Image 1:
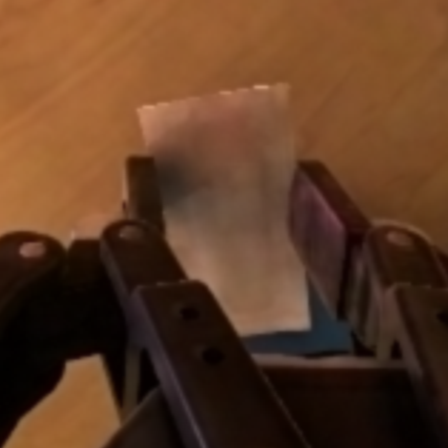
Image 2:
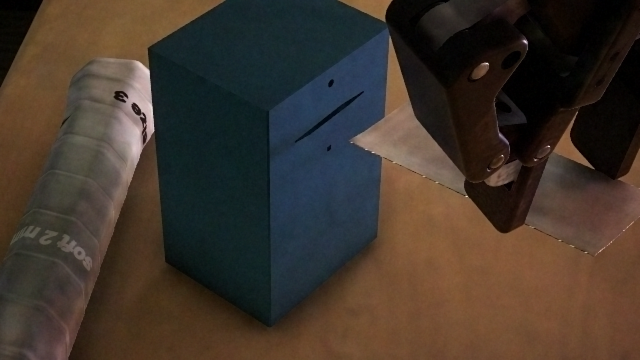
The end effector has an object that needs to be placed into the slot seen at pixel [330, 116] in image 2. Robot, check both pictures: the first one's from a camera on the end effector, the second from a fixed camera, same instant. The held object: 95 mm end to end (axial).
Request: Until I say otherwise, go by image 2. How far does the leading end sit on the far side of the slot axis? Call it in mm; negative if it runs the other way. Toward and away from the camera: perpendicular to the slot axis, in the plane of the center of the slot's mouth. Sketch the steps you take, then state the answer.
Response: Image 2: leading end at x=383, y=117, slot at x=330, y=116
Image 1: leading end at x=252, y=334, slot at x=295, y=359
Let g be the gap along the axis, d the offset away from image 2's camera, and s the offset downward in image 2
s ≈ -7.8 mm
In image 2 it looks 16.3 mm out along the axis: 0.87 g + 0.49 d = 16.3
In image 1 it looks -11.2 mm across the axis (right is positive): -0.73 d + 0.68 s = -11.2
Solving: g = 14.2 mm, d = 8.1 mm
=> 8.1

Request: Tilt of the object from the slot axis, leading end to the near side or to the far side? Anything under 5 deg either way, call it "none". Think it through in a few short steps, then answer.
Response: Leading end at x=383, y=117
50 mm back along its center line: x=503, y=171
If it were straight, that would be at x=507, y=180
The difference has a component of 6.7 px to the near side
At about 1.15 px/mm, that's 6.7 / 1.15 = 5.8 mm
Its tail end leans asin(5.8 / 50) = 7° that way, so its leading end points to the far side
=> far side

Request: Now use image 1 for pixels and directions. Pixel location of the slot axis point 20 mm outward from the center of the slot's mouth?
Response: x=285, y=316

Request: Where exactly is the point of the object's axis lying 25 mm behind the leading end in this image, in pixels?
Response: x=244, y=284

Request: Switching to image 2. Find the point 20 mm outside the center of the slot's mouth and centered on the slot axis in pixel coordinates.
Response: x=376, y=140

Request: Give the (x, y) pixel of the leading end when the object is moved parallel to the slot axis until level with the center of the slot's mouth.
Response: x=350, y=101

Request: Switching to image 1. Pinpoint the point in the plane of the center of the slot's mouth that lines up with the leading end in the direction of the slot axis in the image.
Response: x=260, y=364

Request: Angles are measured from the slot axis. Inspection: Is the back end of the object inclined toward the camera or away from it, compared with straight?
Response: The back end is inclined 6° toward the camera.

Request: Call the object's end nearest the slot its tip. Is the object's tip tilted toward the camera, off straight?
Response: No.
